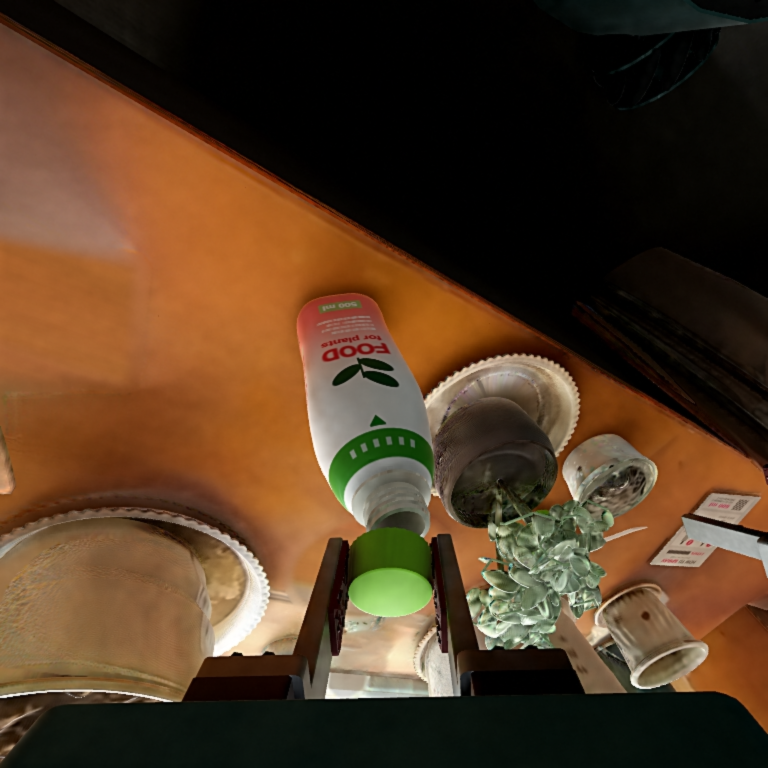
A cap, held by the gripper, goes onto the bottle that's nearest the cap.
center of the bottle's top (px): x=400, y=529
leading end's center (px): x=389, y=554
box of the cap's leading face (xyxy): [348, 527, 431, 579]
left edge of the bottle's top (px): x=370, y=538
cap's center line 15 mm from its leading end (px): x=390, y=590
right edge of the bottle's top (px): x=430, y=520
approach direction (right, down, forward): [-0.21, -0.53, 0.82]
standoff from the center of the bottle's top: 9.2 mm
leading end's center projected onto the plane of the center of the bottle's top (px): x=384, y=535
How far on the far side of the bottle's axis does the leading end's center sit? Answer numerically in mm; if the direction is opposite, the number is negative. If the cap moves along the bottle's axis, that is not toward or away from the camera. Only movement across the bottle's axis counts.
0.5
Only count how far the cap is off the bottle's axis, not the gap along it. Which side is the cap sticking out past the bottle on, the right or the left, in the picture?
left
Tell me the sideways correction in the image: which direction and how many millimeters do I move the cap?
Right, 6.6 mm
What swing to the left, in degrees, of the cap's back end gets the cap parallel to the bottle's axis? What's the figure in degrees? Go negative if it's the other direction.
-12.0
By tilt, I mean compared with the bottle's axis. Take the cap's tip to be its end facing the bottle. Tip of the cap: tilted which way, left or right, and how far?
12.0° to the right
